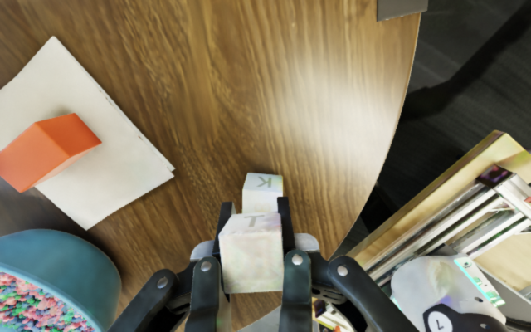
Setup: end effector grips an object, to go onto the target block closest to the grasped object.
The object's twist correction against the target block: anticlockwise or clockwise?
The twist correction is clockwise.
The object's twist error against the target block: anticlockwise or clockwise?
The twist error is anticlockwise.
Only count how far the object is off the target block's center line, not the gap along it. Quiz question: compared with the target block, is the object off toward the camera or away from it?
Toward it
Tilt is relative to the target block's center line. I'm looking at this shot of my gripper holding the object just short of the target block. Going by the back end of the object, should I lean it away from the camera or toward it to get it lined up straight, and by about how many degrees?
Away from the camera, 20°
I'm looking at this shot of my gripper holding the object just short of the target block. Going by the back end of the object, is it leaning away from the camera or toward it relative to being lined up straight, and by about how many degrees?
Toward the camera, 20°
